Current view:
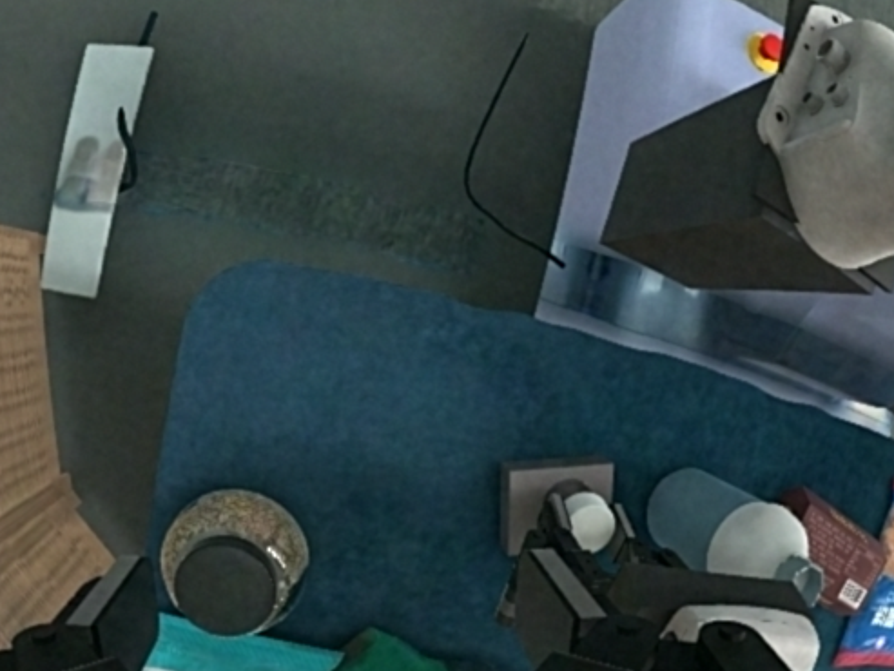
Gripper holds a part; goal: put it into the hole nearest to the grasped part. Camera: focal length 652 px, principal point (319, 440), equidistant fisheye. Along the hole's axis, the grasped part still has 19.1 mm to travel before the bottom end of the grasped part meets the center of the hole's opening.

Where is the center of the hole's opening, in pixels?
(568, 506)

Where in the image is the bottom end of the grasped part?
(581, 517)

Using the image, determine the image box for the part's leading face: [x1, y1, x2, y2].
[554, 492, 607, 540]

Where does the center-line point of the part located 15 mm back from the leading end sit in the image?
(587, 529)

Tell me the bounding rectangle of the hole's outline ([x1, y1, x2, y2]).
[541, 478, 594, 533]

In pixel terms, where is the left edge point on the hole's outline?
(541, 506)

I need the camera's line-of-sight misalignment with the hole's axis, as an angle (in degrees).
27°

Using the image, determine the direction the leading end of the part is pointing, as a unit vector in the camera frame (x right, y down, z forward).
[0.08, -0.40, 0.91]

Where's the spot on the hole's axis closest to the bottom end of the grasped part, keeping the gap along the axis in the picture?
(578, 515)

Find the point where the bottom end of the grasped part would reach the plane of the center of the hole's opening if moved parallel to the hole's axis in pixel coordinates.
(571, 507)

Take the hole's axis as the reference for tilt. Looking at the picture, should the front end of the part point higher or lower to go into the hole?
lower

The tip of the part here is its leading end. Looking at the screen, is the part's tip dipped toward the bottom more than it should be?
No

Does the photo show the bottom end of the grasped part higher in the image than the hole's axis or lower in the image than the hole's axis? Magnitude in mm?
Lower, 1.1 mm

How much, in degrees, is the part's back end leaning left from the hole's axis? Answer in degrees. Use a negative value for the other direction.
3
